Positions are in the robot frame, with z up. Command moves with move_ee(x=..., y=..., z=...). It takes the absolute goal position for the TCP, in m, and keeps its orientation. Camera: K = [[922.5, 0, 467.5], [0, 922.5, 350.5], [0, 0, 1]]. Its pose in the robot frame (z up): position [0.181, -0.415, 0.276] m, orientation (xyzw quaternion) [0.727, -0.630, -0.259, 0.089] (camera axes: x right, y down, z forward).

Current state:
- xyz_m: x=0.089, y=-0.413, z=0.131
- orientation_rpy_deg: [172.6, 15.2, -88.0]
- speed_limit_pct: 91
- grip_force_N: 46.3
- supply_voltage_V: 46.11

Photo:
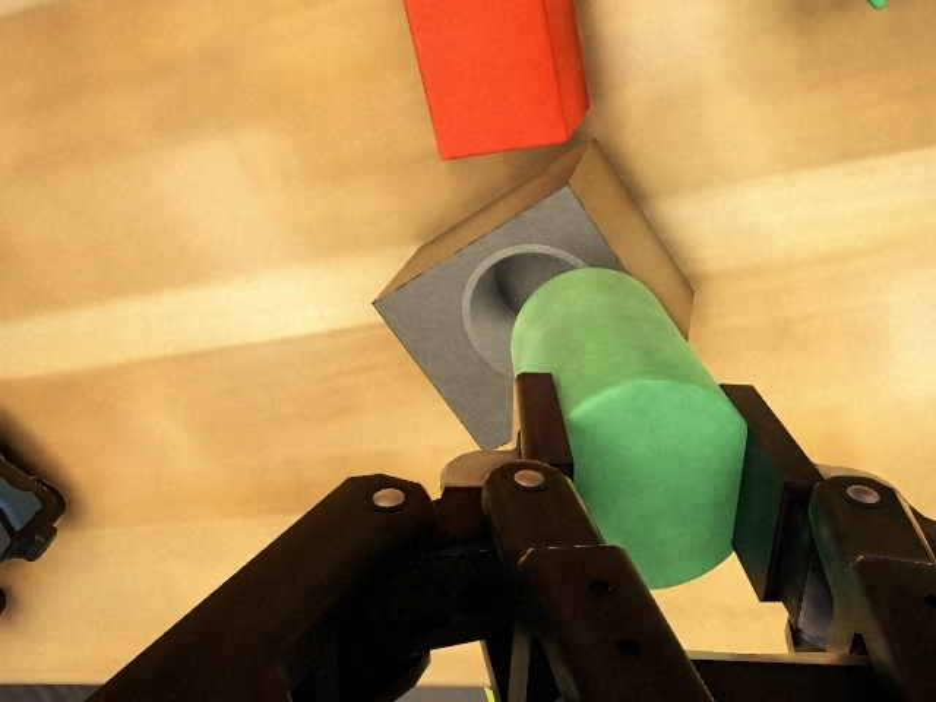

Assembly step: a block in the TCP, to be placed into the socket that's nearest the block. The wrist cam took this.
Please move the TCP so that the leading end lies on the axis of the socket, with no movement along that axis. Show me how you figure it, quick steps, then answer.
Now at x=0.089, y=-0.413, z=0.131
Move by x=-0.012, y=0.019, z=0.000
x: 0.089 - 0.012 = 0.077
y: -0.413 + 0.019 = -0.394
z: 0.131 + 0.000 = 0.131
Answer: move_ee(x=0.077, y=-0.394, z=0.131)
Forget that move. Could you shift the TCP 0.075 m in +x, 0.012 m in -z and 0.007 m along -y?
move_ee(x=0.164, y=-0.420, z=0.119)
